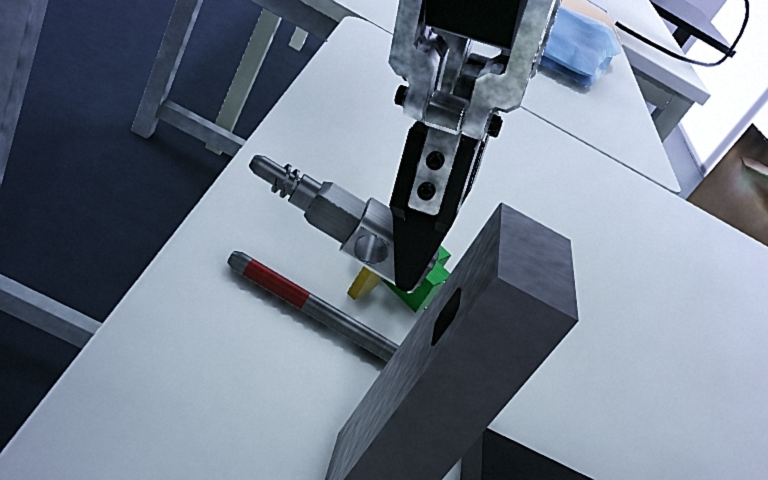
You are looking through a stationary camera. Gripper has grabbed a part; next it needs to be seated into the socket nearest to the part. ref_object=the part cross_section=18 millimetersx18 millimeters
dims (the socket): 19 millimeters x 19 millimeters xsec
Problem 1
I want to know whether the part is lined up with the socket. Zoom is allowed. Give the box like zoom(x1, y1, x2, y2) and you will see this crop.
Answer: zoom(230, 150, 500, 420)
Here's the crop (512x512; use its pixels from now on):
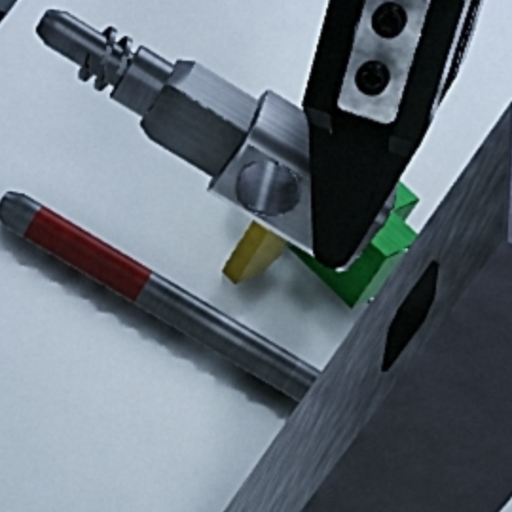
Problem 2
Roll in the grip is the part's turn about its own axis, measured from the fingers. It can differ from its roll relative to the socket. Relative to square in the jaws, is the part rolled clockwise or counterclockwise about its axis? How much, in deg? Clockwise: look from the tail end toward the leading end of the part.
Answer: 1 degree clockwise
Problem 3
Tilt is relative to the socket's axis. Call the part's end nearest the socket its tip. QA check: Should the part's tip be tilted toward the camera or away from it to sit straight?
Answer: The tip should be tilted 2° toward the camera.
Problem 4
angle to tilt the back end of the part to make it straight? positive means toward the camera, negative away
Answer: -2°
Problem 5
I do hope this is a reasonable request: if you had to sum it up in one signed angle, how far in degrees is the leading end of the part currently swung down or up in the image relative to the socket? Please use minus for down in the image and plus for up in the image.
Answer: -3°
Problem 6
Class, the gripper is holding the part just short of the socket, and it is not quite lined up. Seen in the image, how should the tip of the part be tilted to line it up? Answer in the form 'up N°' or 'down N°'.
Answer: up 3°
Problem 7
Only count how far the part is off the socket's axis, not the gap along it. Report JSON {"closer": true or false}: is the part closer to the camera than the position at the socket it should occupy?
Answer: {"closer": false}
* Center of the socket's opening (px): (410, 314)
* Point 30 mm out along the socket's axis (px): (262, 236)
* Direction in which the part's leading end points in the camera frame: [0.84, 0.52, 0.15]
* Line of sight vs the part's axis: 78 degrees
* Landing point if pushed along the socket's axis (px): (430, 253)
